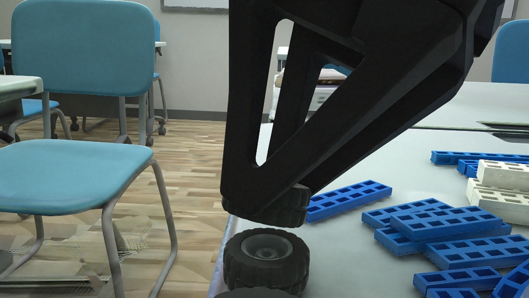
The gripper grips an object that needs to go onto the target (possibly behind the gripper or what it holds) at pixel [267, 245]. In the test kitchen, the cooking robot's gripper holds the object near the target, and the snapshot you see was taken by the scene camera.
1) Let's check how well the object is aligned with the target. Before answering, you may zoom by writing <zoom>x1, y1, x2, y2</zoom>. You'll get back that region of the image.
<zoom>160, 128, 330, 298</zoom>
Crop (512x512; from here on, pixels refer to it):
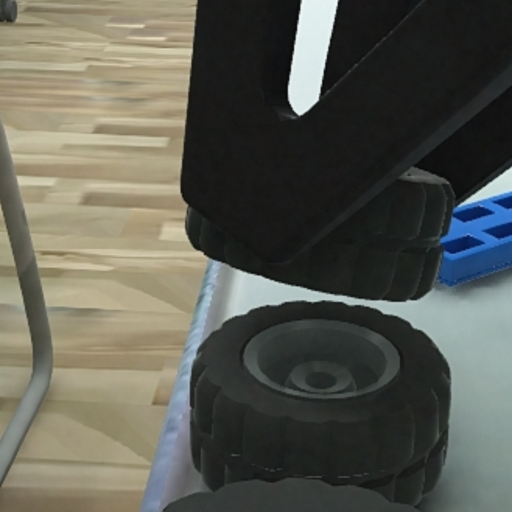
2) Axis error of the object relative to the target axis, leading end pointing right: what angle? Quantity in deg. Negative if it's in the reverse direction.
-10
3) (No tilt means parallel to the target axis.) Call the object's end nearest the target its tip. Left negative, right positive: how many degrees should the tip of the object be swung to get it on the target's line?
10°
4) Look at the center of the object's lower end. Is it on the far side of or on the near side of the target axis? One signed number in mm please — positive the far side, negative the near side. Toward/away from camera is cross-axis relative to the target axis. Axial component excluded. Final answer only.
+5
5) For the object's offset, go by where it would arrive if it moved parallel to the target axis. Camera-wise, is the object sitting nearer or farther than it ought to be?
farther
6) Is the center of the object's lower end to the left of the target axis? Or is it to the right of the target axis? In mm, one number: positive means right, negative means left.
-2
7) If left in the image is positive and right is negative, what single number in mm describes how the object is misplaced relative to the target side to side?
+2 mm
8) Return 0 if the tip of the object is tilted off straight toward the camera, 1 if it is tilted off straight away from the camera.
0
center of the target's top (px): (322, 353)
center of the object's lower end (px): (306, 268)
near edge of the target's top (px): (320, 423)
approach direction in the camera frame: [-0.04, 0.96, 0.27]
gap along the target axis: 8 mm
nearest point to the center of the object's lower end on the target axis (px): (325, 286)
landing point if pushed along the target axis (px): (304, 333)
